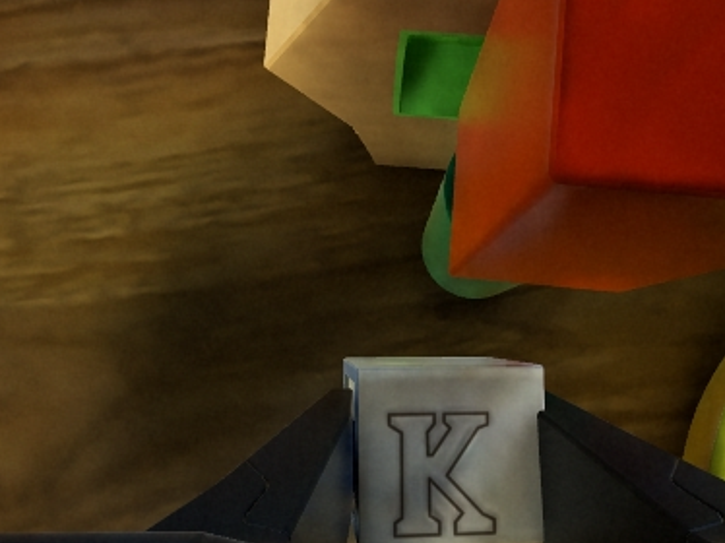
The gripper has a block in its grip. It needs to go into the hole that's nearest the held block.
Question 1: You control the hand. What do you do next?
Tilt the block's rear end 5 degrees left and 3 degrees towards the camera, pivoting on its leading end. Twist it 7 degrees counterclockwise, as seen from its rear end. Shift the block 6.1 mm right. Then guide it straight in.

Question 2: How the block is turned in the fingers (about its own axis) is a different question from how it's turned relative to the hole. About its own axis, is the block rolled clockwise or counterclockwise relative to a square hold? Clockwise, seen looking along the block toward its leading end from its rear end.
Clockwise

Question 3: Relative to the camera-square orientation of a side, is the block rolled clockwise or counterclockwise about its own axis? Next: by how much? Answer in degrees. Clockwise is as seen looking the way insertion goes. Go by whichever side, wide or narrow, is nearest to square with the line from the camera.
Clockwise, 12 degrees

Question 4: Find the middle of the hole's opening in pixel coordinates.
(486, 85)

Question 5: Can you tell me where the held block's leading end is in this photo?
(431, 360)

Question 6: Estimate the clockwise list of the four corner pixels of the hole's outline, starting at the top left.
(405, 33), (604, 47), (547, 123), (398, 113)

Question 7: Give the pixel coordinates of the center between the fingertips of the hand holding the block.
(427, 415)

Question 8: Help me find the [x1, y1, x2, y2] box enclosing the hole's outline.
[398, 33, 604, 123]

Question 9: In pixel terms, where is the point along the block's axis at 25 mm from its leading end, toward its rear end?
(432, 499)

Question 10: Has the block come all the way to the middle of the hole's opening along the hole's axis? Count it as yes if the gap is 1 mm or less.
No

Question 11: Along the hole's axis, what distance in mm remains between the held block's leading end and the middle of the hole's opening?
51.3 mm

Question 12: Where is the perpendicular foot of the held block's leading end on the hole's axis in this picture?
(465, 363)

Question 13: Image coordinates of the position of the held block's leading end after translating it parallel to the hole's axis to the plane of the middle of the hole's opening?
(452, 85)
